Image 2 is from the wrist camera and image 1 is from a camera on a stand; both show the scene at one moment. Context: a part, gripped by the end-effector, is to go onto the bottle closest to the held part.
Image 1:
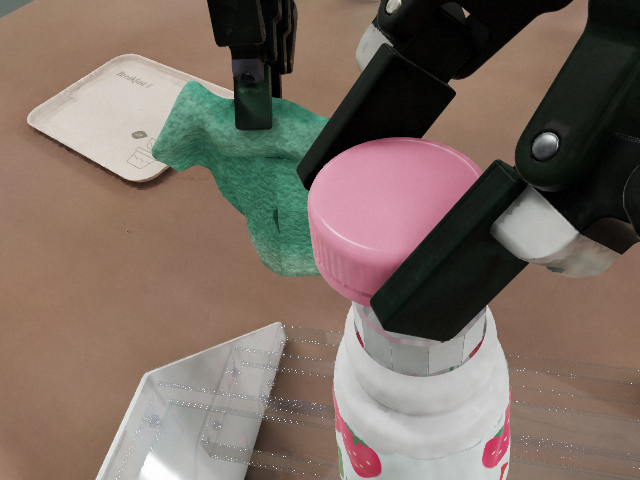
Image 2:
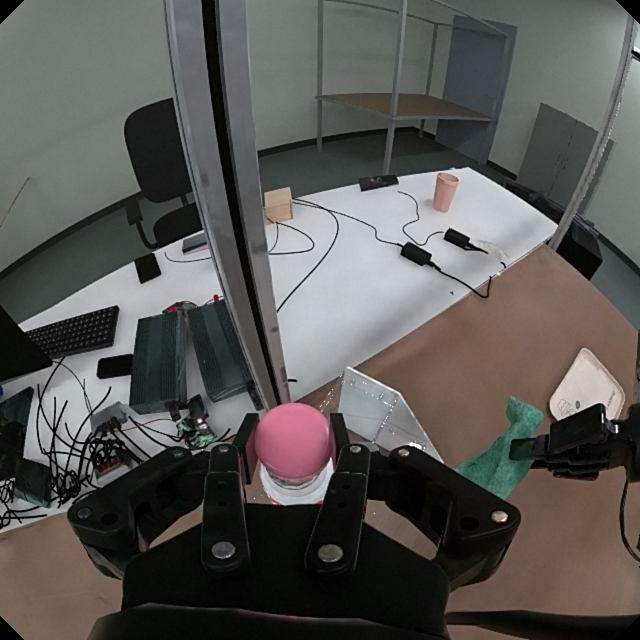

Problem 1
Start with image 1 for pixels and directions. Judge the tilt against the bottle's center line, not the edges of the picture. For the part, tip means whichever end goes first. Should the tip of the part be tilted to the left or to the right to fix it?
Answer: The tip should be tilted to the right.
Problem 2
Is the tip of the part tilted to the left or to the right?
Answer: The tip is tilted to the left.
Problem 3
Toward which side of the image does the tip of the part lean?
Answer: Left
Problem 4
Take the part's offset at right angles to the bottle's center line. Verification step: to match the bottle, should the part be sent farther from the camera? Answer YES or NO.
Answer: NO
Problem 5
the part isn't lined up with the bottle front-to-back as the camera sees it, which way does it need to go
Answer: forward, toward the camera
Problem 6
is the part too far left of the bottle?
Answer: yes
